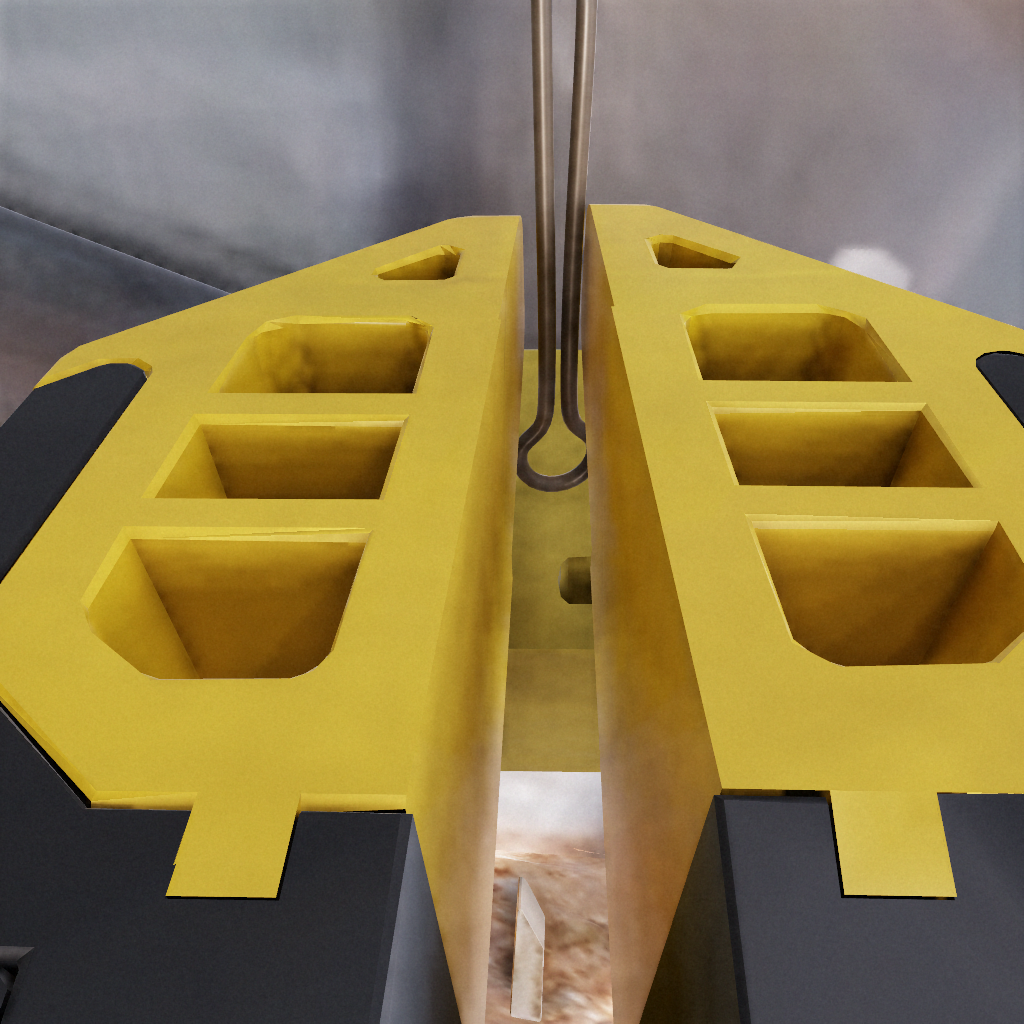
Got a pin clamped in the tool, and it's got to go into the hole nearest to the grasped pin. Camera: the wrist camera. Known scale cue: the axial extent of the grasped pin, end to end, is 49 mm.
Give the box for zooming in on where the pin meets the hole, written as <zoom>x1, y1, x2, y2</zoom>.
<zoom>280, 140, 900, 760</zoom>
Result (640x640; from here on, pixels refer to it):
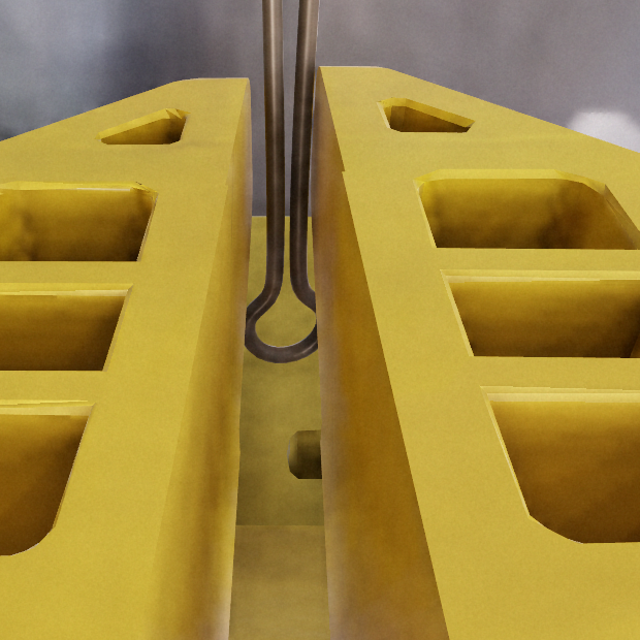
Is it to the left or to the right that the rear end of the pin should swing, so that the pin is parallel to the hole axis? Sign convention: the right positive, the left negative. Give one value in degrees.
1
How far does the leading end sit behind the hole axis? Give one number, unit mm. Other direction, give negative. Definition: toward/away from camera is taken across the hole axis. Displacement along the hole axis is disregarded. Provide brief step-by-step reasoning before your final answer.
Leading end at [285, 361], hole at [349, 453]
Gap along the axis ≈ 15.5 mm
Pushed straight in, it lands at [284, 445]
Its miss has a component of 3.7 px away from the viewer
Scale that way ≈ 8.86 px/mm
Offset = 3.7 / 8.86 = 0.4 mm
So: 0.4
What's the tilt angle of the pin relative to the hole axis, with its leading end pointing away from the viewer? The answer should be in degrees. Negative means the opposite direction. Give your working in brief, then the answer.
Leading end at [285, 361]
30 mm back along its center line: [289, 44]
If it were straight, that would be at [289, 124]
The difference has a component of 95.5 px away from the viewer
At about 10.31 px/mm, that's 95.5 / 10.31 = 9.3 mm
Its rear end leans asin(9.3 / 30) = 18° that way, so its leading end points toward the viewer
So: -18
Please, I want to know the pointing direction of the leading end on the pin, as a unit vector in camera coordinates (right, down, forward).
[0.01, 0.76, 0.65]
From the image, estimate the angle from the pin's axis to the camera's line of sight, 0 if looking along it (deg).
51°
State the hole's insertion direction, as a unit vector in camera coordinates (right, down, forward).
[0.02, 0.52, 0.85]
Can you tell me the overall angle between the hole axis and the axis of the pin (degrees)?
18°
